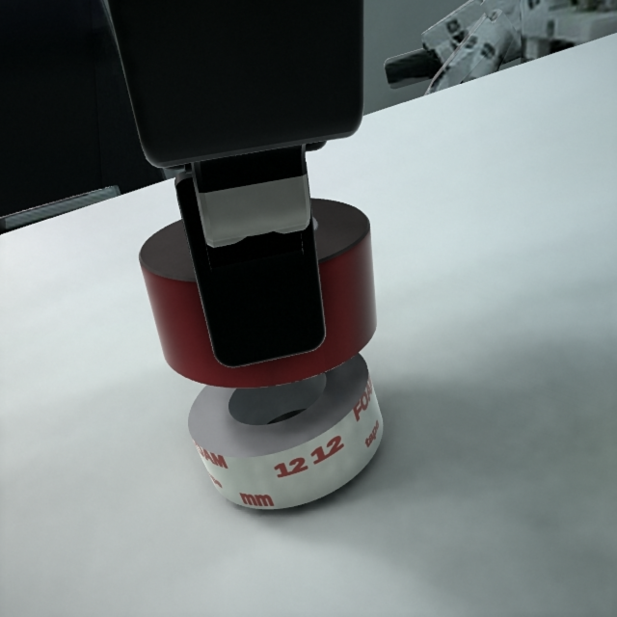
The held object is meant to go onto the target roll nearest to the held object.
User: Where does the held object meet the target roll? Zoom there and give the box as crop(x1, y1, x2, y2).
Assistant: crop(90, 277, 430, 617)
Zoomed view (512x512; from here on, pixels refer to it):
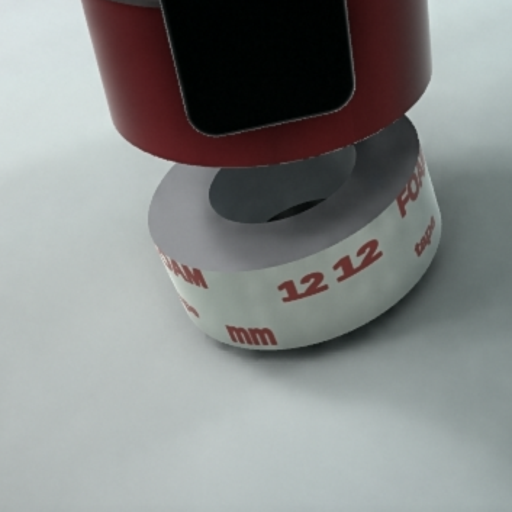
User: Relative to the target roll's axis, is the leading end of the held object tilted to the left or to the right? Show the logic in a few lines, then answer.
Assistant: Leading end at [272, 77]
10 mm back along its center line: [263, 22]
If it were straight, that would be at [253, 24]
The difference has a component of 10.2 px to the right
At about 6.26 px/mm, that's 10.2 / 6.26 = 1.6 mm
Its top leans asin(1.6 / 10) = 9° that way, so its leading end points to the left
Answer: left
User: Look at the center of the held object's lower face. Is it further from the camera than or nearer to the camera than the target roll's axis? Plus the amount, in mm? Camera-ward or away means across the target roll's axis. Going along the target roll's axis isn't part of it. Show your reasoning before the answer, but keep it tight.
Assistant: Leading end at [272, 77], target roll at [282, 172]
Gap along the axis ≈ 12.9 mm
Pushed straight on, it lands at [295, 140]
Its miss has a component of 25.3 px further from the camera
Scale that way ≈ 3.15 px/mm
Offset = 25.3 / 3.15 = 8.0 mm
Answer: 8.0 mm further
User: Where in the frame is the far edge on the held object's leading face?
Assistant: [248, 15]
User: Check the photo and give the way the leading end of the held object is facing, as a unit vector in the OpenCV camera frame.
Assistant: [0.11, 0.89, 0.44]
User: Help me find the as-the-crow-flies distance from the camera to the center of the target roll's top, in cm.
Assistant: 14.9 cm
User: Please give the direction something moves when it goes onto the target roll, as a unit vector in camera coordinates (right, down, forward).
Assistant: [0.28, 0.86, 0.44]
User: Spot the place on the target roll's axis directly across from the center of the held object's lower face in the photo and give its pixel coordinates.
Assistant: [257, 106]
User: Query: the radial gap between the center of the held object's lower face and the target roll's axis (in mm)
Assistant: 8.9
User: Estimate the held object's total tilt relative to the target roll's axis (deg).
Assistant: 9
